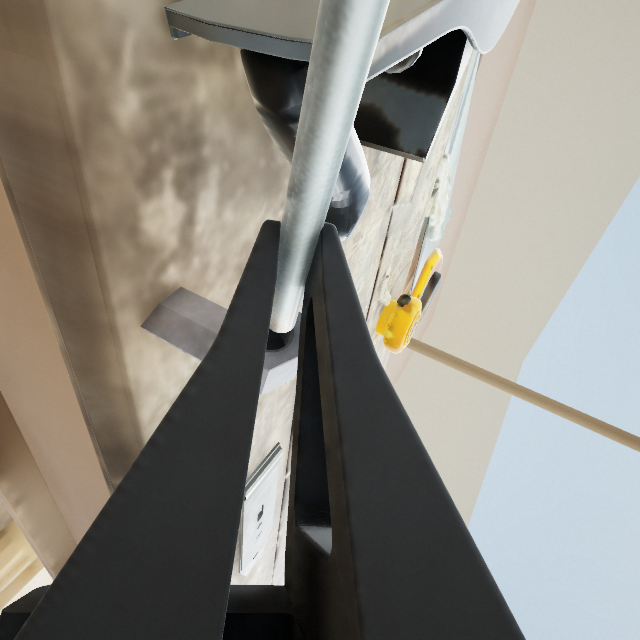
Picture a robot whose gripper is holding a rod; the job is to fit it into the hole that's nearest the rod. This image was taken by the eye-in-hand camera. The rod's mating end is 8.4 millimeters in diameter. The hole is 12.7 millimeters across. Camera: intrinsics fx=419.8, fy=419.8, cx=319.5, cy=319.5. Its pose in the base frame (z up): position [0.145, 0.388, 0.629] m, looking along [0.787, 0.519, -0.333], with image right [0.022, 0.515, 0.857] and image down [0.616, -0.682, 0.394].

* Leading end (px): (280,321)
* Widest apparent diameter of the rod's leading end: 30 px
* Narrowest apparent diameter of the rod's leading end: 25 px
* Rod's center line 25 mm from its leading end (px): (293,264)
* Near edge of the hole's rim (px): (264,349)
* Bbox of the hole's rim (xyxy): [249, 312, 291, 350]
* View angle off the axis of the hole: 27 degrees
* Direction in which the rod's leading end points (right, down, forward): [-0.20, 0.52, 0.83]
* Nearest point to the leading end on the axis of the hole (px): (275,314)
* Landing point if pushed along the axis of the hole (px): (275,337)
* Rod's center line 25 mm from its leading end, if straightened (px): (296,270)

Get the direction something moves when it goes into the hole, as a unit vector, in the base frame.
[0.96, 0.01, -0.29]

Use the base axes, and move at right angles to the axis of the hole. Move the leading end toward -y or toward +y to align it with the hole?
+y

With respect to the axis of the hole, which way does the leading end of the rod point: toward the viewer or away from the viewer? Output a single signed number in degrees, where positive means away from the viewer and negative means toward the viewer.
-3

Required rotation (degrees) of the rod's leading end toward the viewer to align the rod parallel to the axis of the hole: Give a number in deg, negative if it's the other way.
-3

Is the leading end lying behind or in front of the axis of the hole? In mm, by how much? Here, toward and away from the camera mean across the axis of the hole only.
1.7 mm in front

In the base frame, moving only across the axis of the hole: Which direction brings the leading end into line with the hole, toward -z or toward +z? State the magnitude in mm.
2.2 mm -z

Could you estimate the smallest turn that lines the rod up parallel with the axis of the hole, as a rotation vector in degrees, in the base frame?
[1, 3, 2]

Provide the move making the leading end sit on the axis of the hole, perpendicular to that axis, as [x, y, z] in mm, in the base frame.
[-0.7, 0.9, -2.2]

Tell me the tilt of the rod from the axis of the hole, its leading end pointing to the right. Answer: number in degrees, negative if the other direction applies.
2
